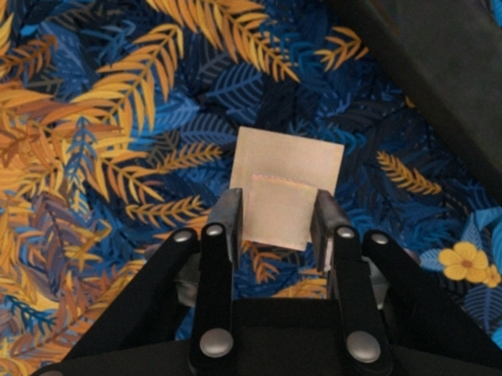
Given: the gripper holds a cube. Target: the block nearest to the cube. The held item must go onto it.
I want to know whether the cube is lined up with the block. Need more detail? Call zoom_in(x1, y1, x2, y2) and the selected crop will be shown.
zoom_in(160, 70, 380, 290)
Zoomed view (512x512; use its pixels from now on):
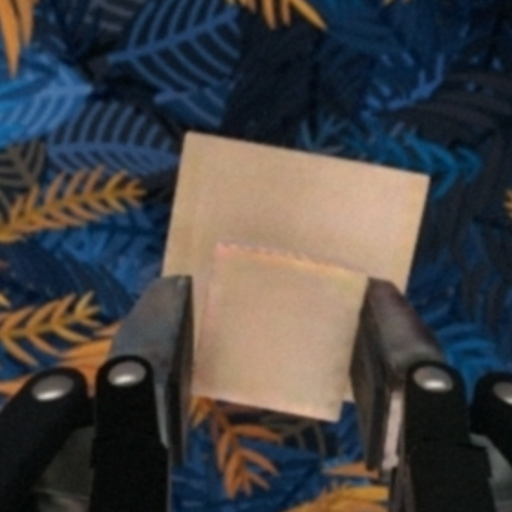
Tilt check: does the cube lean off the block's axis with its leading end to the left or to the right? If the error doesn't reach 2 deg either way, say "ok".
right
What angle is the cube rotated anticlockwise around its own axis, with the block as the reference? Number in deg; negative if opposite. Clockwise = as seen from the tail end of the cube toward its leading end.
0
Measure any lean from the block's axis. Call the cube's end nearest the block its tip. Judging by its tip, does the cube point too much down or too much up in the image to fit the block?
down
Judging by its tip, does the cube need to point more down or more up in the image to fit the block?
up
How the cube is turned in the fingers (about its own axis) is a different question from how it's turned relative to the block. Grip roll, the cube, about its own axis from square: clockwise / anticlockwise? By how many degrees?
clockwise, 10 deg
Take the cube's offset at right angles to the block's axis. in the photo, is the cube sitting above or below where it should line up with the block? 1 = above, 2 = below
2
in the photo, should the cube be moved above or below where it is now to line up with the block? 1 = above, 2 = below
1
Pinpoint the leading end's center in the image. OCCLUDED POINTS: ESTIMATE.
(274, 311)
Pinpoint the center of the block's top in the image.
(286, 274)
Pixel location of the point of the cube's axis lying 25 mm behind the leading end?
(277, 330)
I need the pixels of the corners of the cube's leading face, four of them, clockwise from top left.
(222, 235), (351, 258), (326, 385), (199, 361)
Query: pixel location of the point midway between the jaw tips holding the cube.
(270, 309)
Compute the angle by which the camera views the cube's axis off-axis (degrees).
9 deg
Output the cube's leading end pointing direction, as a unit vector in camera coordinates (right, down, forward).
[0.06, -0.11, 0.99]
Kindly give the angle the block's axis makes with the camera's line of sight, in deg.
12 deg
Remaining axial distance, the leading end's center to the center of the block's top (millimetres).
Unclear from nearly end-on: about 0 to 19 mm. A look from the side would settle it.
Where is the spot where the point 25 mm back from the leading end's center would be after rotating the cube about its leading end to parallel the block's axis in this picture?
(287, 339)
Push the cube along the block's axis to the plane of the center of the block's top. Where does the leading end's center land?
(268, 297)
